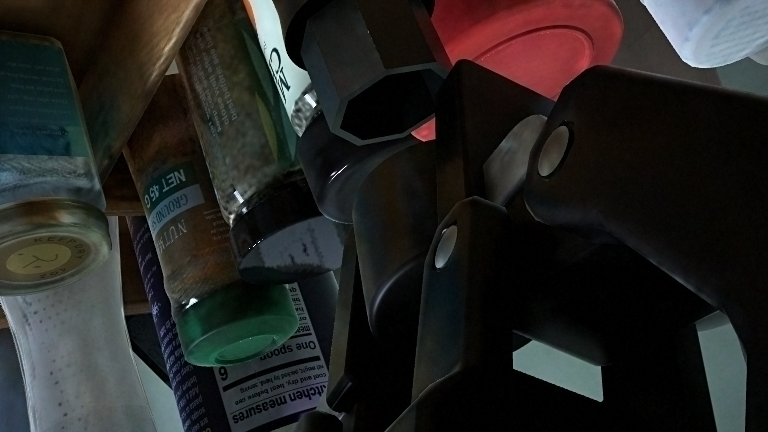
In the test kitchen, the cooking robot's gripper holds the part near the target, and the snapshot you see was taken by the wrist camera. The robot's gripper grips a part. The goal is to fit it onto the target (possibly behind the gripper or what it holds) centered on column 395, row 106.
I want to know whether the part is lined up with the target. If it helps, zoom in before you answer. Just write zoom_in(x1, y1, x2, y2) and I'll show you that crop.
zoom_in(310, 0, 680, 370)
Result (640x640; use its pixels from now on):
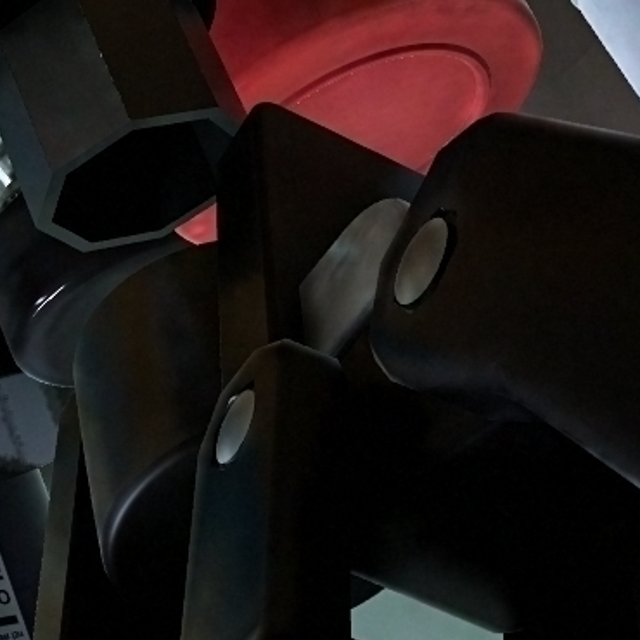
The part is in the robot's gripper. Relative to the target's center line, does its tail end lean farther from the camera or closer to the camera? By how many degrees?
closer, 22°
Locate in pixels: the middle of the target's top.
[147, 184]
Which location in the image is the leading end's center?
[222, 355]
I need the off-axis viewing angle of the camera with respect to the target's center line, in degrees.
60°
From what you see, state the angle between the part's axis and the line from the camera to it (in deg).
45°
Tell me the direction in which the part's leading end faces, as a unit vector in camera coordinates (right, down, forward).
[-0.16, -0.69, 0.71]
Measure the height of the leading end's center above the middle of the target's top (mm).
18.4 mm
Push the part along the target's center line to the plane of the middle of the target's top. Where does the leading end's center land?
[148, 184]
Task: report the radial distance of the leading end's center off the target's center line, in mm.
0.2 mm
